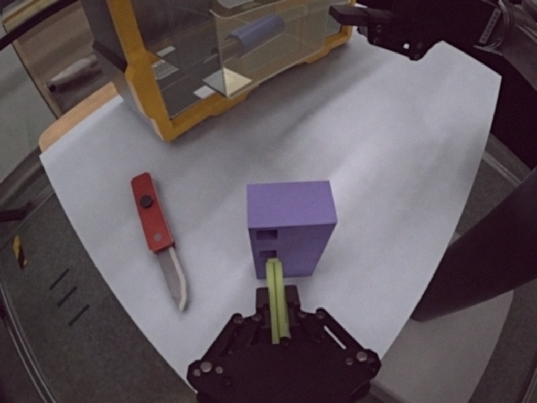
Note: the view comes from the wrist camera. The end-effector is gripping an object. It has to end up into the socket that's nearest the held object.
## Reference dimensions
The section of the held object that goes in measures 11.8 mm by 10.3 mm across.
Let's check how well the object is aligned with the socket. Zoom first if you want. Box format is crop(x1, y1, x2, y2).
crop(250, 240, 350, 340)
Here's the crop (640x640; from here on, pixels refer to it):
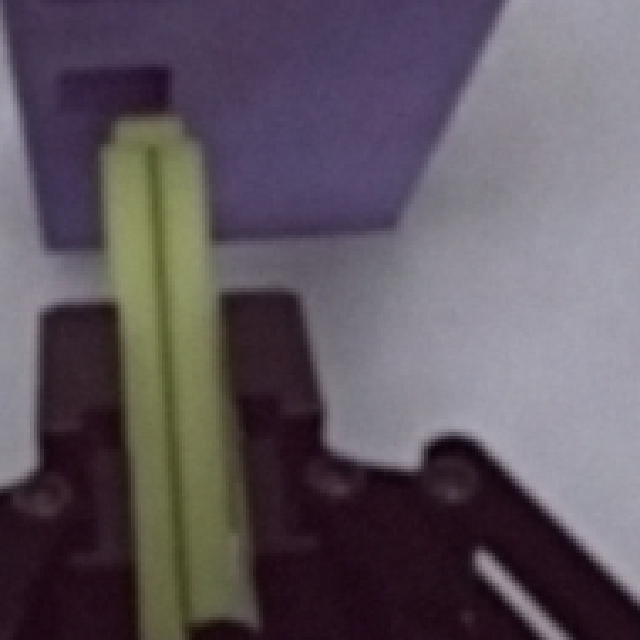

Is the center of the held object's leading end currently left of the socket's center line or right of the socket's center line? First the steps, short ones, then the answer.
Leading end at (147, 130), socket at (112, 90)
Gap along the axis ≈ 2.3 mm
Pushed straight in, it lands at (145, 110)
Its miss has a component of 31.6 px right
Scale that way ≈ 9.5 px/mm
Offset = 31.6 / 9.5 = 3.3 mm
So: right

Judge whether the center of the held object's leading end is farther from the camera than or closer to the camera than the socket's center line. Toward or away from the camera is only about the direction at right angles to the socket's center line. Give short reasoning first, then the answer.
Leading end at (147, 130), socket at (112, 90)
Gap along the axis ≈ 2.3 mm
Pushed straight in, it lands at (145, 110)
Its miss has a component of 21.1 px farther from the camera
Scale that way ≈ 3.18 px/mm
Offset = 21.1 / 3.18 = 6.6 mm
So: farther
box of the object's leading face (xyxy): [112, 114, 181, 145]
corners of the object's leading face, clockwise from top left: (112, 118), (181, 114), (179, 141), (113, 145)
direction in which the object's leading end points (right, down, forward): [-0.06, -0.87, 0.50]
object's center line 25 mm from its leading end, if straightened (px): (161, 357)
